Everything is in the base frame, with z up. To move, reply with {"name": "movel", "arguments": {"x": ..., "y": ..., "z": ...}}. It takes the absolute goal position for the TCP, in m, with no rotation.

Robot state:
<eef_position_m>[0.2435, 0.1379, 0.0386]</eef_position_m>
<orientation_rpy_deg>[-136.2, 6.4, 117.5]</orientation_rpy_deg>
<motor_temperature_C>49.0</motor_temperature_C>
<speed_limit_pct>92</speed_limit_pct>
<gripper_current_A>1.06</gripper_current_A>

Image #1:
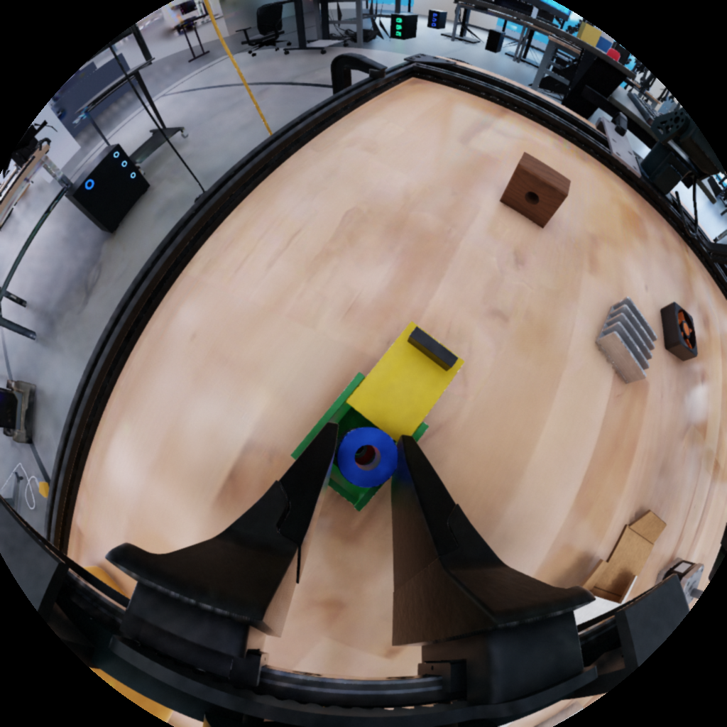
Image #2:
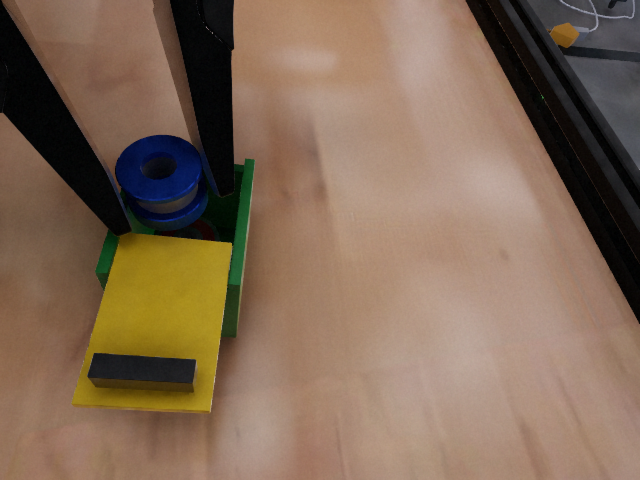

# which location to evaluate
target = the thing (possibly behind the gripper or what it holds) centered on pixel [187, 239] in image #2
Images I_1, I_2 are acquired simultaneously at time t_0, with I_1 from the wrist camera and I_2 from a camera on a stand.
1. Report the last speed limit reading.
92%
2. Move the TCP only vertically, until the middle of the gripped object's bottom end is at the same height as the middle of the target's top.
{"name": "movel", "arguments": {"x": 0.2435, "y": 0.1379, "z": 0.0175}}
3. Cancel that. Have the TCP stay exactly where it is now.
{"name": "movel", "arguments": {"x": 0.2435, "y": 0.1379, "z": 0.0386}}
